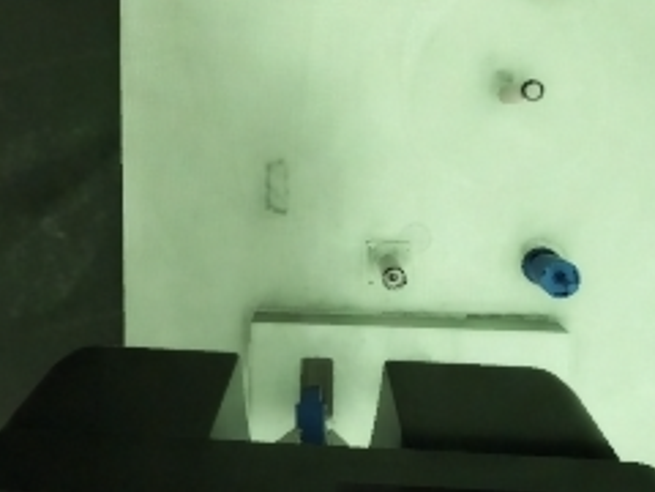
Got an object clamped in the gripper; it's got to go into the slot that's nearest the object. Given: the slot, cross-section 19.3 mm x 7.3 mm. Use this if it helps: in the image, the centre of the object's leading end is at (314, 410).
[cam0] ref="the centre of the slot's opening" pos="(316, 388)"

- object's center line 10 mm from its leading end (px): (313, 430)
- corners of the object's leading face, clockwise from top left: (302, 387), (320, 385), (326, 432), (308, 434)
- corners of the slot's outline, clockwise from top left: (307, 363), (327, 363), (326, 414), (306, 413)
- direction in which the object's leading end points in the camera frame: [0.02, -0.09, 1.00]
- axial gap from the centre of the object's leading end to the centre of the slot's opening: 3.9 mm
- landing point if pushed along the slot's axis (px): (314, 403)

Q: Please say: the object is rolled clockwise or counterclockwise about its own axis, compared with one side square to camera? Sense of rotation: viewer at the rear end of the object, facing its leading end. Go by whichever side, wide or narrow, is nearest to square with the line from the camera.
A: counterclockwise

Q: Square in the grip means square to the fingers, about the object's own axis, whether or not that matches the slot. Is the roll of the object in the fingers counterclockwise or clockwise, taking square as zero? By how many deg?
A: 9.1° counterclockwise

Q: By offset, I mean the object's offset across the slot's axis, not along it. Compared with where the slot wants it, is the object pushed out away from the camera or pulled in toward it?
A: Pushed out

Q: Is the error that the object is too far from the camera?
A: Yes

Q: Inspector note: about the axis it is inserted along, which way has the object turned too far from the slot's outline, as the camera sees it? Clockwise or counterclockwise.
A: counterclockwise

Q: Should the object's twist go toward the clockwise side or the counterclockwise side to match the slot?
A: clockwise
